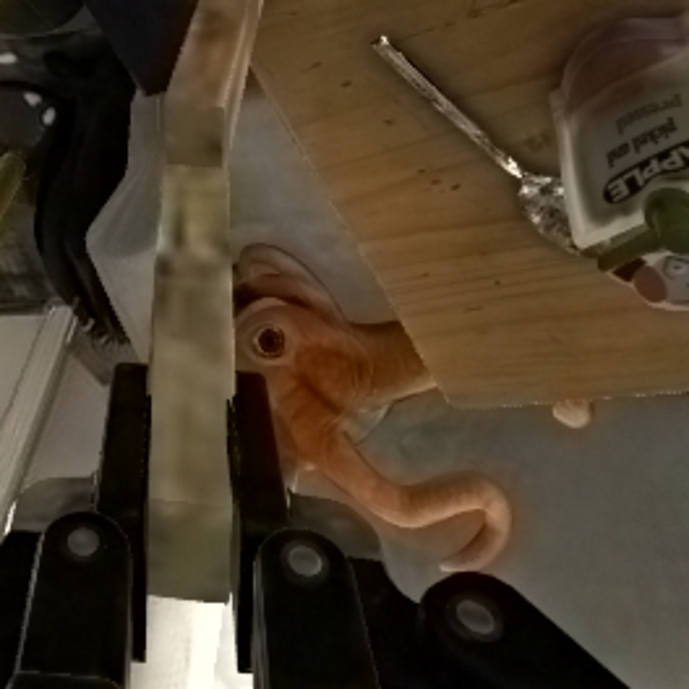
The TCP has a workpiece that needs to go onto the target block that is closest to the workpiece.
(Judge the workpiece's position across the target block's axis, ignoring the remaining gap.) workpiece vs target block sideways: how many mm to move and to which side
3.7 mm, left

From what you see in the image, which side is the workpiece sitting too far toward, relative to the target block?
The right

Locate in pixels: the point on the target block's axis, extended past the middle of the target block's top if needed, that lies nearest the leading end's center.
(178, 197)

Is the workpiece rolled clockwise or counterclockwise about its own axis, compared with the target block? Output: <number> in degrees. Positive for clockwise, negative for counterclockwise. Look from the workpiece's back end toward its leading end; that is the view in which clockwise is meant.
3

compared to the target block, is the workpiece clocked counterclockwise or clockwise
clockwise

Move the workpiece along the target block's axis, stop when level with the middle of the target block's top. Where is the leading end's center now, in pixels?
(206, 151)

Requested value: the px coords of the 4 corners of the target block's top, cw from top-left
(162, 99), (223, 107), (223, 184), (165, 175)

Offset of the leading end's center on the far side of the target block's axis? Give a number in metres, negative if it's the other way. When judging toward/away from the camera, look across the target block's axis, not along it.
0.0017

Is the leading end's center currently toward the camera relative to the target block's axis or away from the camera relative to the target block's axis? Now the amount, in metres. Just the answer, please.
Away, 0.0017 m

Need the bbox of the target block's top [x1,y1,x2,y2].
[162, 99, 223, 184]

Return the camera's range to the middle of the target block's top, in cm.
22.2 cm

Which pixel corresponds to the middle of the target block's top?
(193, 142)

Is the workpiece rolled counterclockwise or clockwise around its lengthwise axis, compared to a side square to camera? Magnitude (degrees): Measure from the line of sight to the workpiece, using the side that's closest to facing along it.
Clockwise, 2°

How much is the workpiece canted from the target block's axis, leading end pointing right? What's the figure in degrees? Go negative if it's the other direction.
-9

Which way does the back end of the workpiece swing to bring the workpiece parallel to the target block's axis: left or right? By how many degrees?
Left, 9°

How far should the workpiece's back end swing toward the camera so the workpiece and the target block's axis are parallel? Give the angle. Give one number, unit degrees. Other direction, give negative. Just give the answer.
-6

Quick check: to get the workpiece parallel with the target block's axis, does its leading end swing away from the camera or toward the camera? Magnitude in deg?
Toward, 6°

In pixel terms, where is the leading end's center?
(192, 207)
